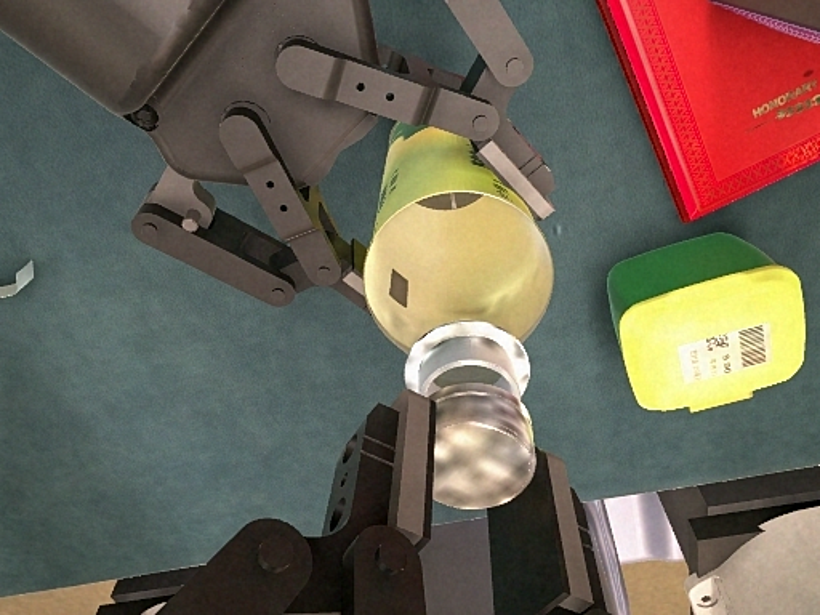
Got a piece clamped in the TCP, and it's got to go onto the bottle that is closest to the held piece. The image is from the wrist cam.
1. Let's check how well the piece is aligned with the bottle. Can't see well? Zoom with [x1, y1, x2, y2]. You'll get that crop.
[380, 310, 560, 490]
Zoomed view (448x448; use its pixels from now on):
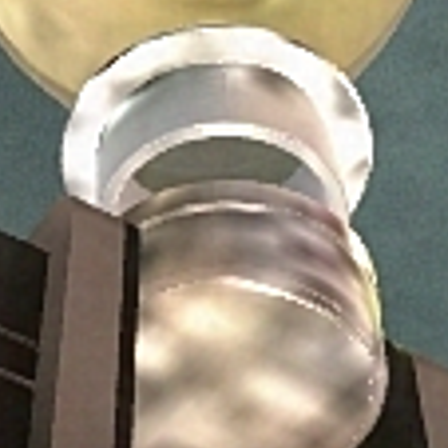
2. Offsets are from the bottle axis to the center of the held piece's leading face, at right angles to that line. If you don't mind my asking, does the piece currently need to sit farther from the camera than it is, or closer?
closer
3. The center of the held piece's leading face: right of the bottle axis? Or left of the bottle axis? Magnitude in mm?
0.4 mm left
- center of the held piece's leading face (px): [225, 297]
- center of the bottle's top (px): [222, 229]
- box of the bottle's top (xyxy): [94, 124, 349, 325]
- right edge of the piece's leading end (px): [376, 286]
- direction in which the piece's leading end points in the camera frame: [0.04, -0.52, 0.85]
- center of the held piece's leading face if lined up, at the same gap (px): [227, 282]
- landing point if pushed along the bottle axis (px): [220, 243]
